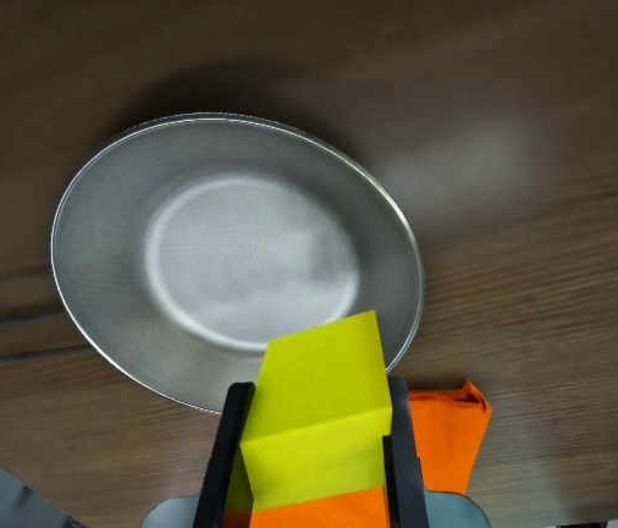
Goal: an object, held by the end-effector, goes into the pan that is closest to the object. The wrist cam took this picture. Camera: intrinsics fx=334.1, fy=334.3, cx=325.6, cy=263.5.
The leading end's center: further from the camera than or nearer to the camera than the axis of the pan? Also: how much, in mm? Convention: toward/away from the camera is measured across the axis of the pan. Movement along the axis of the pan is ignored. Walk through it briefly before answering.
Leading end at (321, 357), pan at (243, 308)
Gap along the axis ≈ 13.9 mm
Pushed straight in, it lands at (322, 330)
Its miss has a component of 9.0 px further from the camera
Scale that way ≈ 1.97 px/mm
Offset = 9.0 / 1.97 = 4.6 mm
So: 4.6 mm further
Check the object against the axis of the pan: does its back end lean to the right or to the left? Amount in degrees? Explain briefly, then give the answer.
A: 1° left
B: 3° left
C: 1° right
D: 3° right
Leading end at (321, 357)
30 mm back along its center line: (316, 430)
If it were straight, that would be at (319, 438)
The difference has a component of 4.8 px to the left
At about 3.54 px/mm, that's 4.8 / 3.54 = 1.4 mm
Its back end leans asin(1.4 / 30) = 3° that way, so its leading end points to the right
So: B
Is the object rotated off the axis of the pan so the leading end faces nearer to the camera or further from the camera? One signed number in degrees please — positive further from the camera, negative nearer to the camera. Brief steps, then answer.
If it were straight, the object would be seen about 47° from end-on
It's seen about 41° from end-on
Its back end leans 47 - 41 = 6° nearer to the camera, so its leading end points further from the camera
So: 6
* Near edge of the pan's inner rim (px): (260, 128)
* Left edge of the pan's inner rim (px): (61, 278)
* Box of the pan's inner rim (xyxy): [59, 123, 416, 414]
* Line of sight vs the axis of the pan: 41°
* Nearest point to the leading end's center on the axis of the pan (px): (234, 334)
